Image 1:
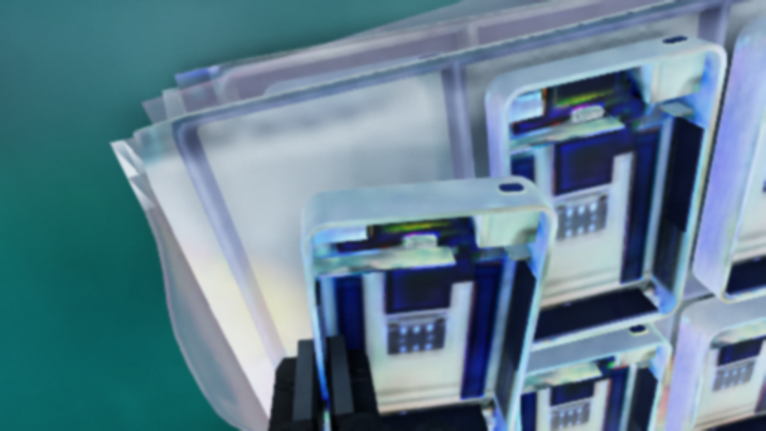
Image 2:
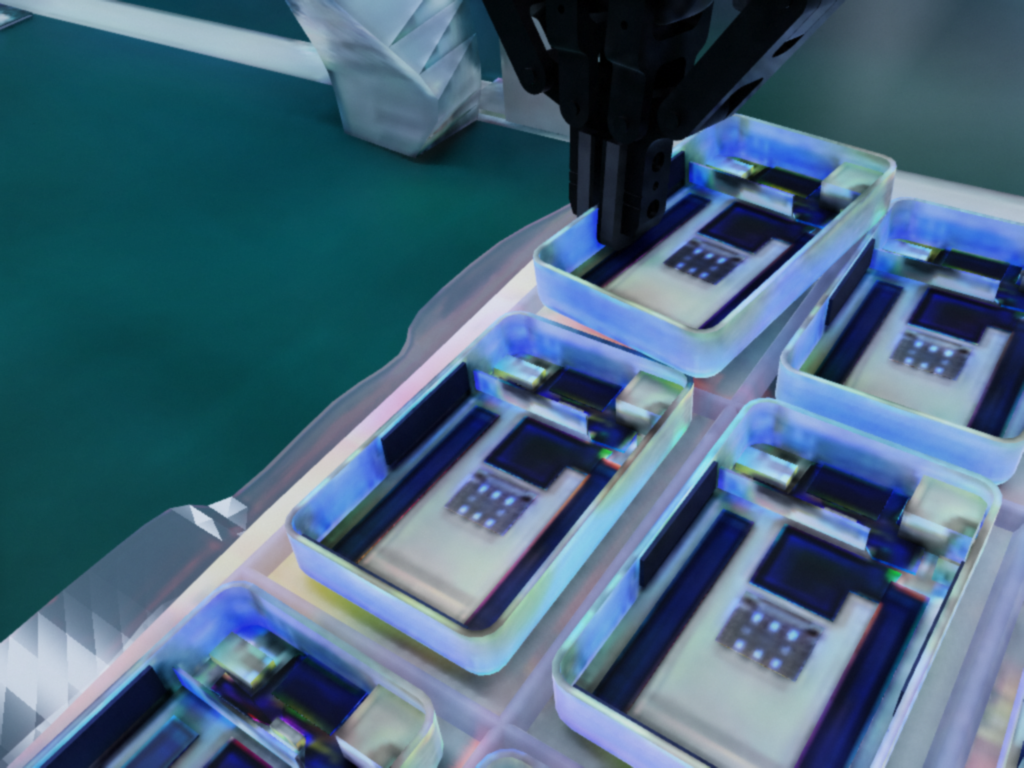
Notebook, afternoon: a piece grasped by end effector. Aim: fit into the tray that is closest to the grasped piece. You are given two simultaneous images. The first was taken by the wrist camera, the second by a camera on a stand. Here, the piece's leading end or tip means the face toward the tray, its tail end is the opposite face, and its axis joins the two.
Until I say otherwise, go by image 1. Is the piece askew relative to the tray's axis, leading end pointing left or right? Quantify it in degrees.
1° right

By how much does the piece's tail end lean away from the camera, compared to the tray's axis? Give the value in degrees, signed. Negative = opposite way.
+2

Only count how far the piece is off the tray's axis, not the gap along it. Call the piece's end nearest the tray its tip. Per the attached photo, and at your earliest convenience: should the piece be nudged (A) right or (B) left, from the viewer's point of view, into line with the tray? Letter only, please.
B

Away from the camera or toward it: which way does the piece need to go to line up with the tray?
toward

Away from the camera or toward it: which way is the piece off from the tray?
away

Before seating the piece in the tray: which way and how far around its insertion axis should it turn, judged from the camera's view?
counterclockwise 9°

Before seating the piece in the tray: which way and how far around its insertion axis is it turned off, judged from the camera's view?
clockwise 9°

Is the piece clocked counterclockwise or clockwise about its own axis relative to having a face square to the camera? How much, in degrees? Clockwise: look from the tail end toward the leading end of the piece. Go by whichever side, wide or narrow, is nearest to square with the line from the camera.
12° clockwise
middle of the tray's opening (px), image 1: (359, 256)
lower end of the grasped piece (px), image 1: (416, 315)
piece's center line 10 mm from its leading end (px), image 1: (421, 337)
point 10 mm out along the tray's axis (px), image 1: (362, 273)
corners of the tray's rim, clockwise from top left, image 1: (180, 126), (453, 65), (481, 345), (292, 391)
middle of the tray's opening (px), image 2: (697, 263)
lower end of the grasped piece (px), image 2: (717, 256)
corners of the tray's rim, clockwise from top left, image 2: (509, 320), (672, 163), (869, 211), (731, 400)
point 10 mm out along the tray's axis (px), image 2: (698, 239)
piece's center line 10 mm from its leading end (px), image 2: (717, 230)
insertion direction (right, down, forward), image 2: [0.08, 0.75, 0.66]
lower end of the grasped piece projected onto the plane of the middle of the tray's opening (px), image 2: (713, 300)
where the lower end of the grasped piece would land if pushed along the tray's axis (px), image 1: (406, 282)
